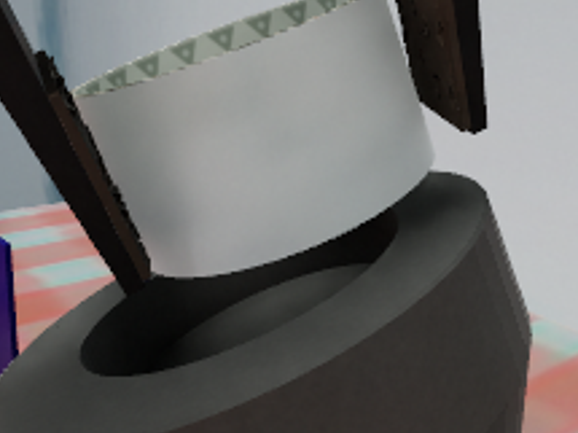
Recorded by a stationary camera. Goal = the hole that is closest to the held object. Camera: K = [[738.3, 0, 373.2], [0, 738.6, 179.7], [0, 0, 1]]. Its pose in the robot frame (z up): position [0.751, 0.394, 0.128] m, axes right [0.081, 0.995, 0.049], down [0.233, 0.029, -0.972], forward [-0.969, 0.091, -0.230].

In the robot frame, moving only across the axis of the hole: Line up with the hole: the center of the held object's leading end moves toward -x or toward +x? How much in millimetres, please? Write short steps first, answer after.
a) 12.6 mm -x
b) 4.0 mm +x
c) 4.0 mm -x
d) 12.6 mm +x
Move to the right ≈ -19.0 mm, along [-0.17, 0.90, 0.39]
Move further from the camera ≈ -9.6 mm, along [-0.98, -0.16, -0.07]
x: -19.0 × -0.17 + -9.6 × -0.98 = 12.6 mm
Final answer: d

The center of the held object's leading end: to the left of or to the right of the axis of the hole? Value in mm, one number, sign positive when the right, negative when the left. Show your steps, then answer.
Leading end at (289, 195), hole at (242, 275)
Gap along the axis ≈ 12.0 mm
Pushed straight in, it lands at (306, 235)
Its miss has a component of 74.2 px to the right
Scale that way ≈ 3.9 px/mm
Offset = 74.2 / 3.9 = 19.0 mm
Final answer: +19.0

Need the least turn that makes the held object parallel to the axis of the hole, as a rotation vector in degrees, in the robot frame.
[2, -4, -2]

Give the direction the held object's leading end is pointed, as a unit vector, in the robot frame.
[-0.07, 0.37, -0.93]

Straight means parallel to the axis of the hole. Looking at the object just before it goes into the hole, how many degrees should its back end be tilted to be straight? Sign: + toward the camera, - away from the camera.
-4°

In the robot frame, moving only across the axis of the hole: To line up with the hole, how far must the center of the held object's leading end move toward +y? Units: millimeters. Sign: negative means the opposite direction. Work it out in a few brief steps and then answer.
Move to the right ≈ -19.0 mm, along [-0.17, 0.90, 0.39]
Move further from the camera ≈ -9.6 mm, along [-0.98, -0.16, -0.07]
y: -19.0 × 0.9 + -9.6 × -0.16 = -15.6 mm
Final answer: -15.6
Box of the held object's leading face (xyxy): [143, 133, 435, 277]
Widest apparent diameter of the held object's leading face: 311 px
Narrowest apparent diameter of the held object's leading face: 94 px
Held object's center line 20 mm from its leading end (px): (261, 126)
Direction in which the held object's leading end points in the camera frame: [0.32, 0.89, 0.32]
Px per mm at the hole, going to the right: 4.1
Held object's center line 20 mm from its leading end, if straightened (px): (259, 125)
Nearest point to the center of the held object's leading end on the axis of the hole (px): (223, 233)
